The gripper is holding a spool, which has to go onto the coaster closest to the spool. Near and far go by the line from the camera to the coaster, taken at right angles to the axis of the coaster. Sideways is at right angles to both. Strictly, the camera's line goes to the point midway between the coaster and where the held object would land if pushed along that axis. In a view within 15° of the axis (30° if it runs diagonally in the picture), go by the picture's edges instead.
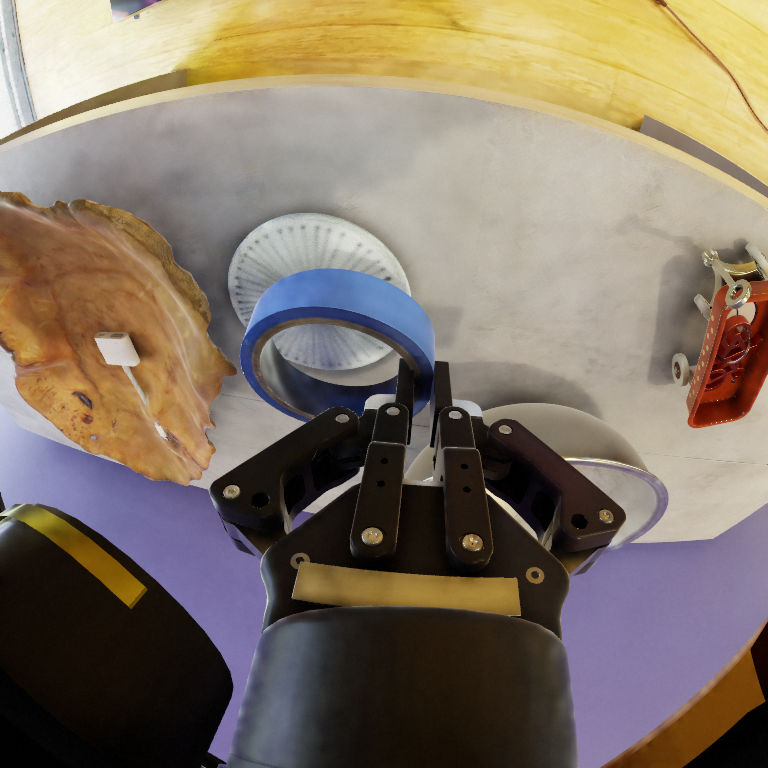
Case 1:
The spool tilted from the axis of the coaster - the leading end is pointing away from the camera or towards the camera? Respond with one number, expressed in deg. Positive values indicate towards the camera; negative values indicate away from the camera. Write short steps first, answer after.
If it were straight, the spool would be seen about 45° from end-on
It's seen about 49° from end-on
Its tail end leans 49 - 45 = 4° away from the camera, so its leading end points towards the camera
Answer: 4
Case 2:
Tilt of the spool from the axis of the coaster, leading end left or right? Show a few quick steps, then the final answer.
Leading end at (341, 342)
20 mm back along its center line: (335, 374)
If it were straight, that would be at (332, 371)
The difference has a component of 3.3 px right
At about 2.11 px/mm, that's 3.3 / 2.11 = 1.6 mm
Its tail end leans asin(1.6 / 20) = 5° that way, so its leading end points left
Answer: left
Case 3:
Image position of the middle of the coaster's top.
(314, 304)
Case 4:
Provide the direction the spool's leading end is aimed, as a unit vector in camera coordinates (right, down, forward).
[0.09, -0.81, 0.58]
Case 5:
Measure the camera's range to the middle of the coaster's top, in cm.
21.5 cm
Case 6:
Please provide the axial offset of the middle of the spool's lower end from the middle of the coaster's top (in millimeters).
21.8 mm
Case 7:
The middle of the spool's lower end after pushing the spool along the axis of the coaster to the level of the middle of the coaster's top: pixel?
(350, 315)
